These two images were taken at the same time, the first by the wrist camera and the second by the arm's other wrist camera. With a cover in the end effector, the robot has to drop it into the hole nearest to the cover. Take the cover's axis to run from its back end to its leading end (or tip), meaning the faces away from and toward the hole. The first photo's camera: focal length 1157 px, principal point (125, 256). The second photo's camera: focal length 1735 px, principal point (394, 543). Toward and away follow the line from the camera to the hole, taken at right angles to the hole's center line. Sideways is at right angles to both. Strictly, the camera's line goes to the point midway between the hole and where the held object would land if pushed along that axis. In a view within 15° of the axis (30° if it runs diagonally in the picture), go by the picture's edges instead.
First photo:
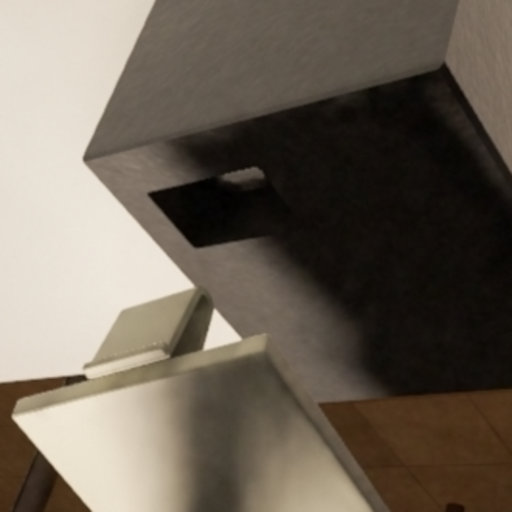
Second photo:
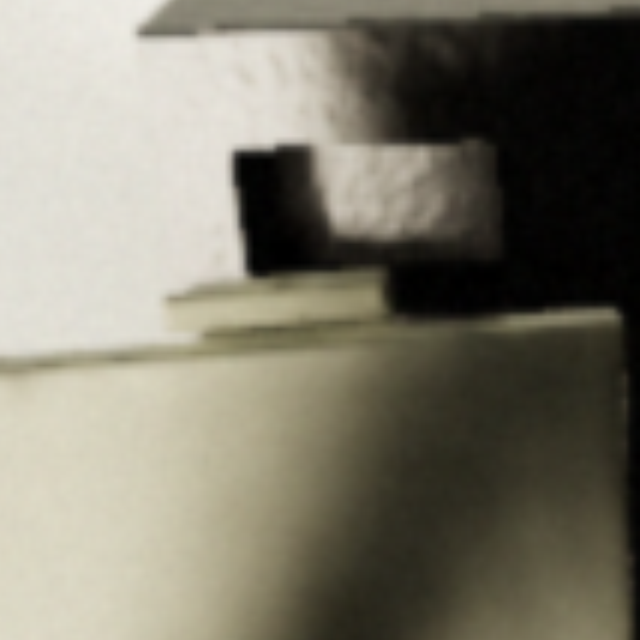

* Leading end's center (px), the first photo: (169, 302)
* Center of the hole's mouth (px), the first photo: (224, 210)
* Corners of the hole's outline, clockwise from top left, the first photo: (144, 192), (257, 166), (306, 229), (194, 249)
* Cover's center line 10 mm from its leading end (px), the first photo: (144, 372)
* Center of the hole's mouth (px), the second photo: (369, 232)
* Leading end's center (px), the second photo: (295, 303)
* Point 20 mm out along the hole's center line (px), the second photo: (293, 398)
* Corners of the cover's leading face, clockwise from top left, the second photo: (195, 275), (389, 260), (395, 331), (204, 347)
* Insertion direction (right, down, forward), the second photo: [0.16, -0.52, 0.84]
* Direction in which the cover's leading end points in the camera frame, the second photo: [0.00, -0.37, 0.93]
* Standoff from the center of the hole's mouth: 13.5 mm
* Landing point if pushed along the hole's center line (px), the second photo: (347, 202)
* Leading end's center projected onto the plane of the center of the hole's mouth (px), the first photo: (207, 201)
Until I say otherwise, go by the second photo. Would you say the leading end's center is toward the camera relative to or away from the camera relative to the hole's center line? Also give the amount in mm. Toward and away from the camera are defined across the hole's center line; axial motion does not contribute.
Toward, 1.0 mm
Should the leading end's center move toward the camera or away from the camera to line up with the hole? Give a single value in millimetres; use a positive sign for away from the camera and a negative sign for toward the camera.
1.0
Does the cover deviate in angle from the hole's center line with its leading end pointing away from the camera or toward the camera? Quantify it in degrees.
Away, 13 degrees
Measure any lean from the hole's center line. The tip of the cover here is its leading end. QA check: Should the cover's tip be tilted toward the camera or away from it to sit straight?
The tip should be tilted 13° toward the camera.
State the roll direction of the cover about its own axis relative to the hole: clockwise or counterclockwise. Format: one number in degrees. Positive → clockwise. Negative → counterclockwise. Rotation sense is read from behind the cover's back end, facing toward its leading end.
0
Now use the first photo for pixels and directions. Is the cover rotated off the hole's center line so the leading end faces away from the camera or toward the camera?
Away
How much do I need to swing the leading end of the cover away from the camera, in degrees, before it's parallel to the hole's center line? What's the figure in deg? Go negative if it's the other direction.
-14
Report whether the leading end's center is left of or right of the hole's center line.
Left
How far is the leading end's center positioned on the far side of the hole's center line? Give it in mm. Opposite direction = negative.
-0.5
